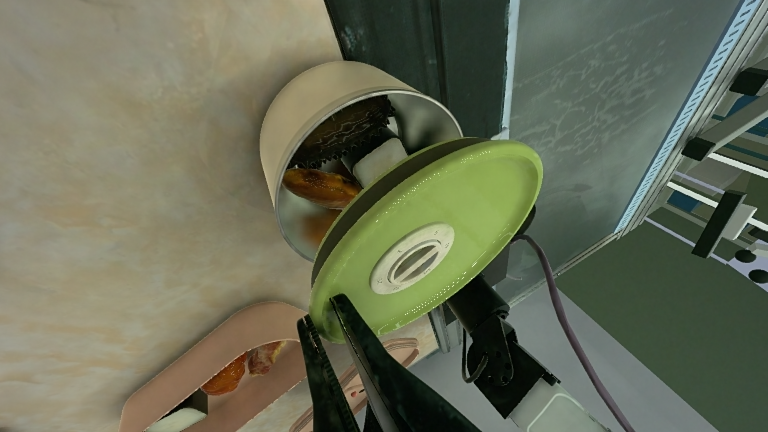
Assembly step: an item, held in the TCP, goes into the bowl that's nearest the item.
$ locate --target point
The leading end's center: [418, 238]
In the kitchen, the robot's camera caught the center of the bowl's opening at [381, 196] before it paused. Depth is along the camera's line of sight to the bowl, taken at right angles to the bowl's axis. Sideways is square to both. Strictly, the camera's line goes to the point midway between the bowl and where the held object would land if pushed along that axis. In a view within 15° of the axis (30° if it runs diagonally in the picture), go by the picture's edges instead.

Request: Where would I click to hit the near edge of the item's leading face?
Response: [372, 180]
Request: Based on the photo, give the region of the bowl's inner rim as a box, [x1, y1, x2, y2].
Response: [278, 94, 461, 267]
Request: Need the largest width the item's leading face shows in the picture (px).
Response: 235 px
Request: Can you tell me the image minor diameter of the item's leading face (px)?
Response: 111 px
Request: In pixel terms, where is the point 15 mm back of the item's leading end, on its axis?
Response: [438, 261]
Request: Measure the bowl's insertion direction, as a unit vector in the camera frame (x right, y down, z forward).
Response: [-0.44, -0.59, 0.68]
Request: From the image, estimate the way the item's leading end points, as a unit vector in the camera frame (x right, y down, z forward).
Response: [-0.51, -0.65, 0.56]
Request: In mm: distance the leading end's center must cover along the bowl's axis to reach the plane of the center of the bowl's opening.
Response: 38 mm
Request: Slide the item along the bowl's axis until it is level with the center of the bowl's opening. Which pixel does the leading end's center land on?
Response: [383, 195]
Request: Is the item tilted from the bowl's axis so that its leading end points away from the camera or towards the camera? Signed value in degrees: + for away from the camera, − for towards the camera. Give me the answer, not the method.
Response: -9
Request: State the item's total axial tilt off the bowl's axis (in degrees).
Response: 9°
